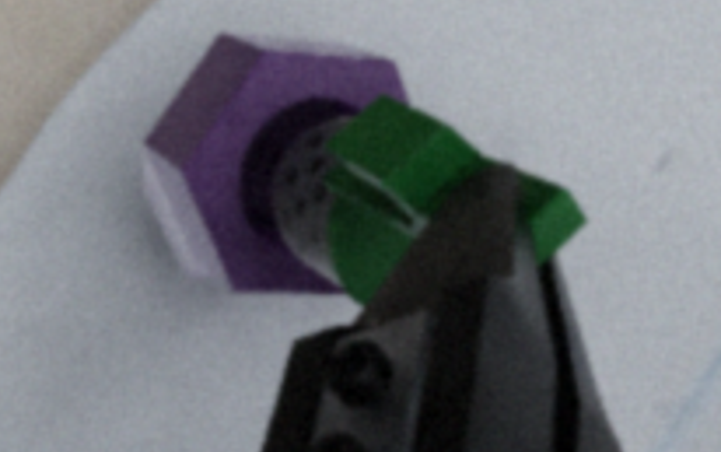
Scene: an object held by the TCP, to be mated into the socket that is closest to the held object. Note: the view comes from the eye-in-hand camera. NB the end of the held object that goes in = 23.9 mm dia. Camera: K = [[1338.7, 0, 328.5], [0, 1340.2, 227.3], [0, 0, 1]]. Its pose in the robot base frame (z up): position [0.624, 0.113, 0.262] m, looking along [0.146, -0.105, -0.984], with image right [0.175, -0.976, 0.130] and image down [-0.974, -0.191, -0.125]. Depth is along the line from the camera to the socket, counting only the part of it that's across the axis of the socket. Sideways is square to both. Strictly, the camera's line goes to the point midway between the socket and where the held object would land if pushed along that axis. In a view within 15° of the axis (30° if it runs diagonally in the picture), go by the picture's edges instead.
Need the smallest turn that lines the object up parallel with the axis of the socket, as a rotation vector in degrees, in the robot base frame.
[0, -1, 0]
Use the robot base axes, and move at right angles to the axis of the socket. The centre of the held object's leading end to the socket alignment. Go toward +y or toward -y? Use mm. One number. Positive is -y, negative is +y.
-1.9
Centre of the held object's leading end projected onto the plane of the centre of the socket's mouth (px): [327, 182]
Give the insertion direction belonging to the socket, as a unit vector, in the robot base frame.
[0.31, 0.36, -0.88]
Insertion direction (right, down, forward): [-0.41, -0.26, 0.87]
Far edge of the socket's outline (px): [377, 213]
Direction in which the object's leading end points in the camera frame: [-0.41, -0.25, 0.88]
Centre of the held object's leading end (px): [332, 186]
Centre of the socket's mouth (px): [316, 178]
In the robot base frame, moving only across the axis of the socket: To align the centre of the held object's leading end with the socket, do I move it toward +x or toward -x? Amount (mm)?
+x, 0.2 mm
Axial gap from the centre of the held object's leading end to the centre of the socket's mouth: 2.1 mm
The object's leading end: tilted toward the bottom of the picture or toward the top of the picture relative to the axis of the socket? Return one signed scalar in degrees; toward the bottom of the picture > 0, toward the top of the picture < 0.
+1
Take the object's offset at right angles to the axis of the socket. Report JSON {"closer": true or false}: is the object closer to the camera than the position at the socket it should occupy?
{"closer": false}
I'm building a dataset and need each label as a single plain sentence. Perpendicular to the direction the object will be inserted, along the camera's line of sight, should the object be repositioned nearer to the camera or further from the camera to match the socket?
It should be repositioned nearer to the camera.
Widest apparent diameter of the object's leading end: 138 px
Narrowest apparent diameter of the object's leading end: 121 px
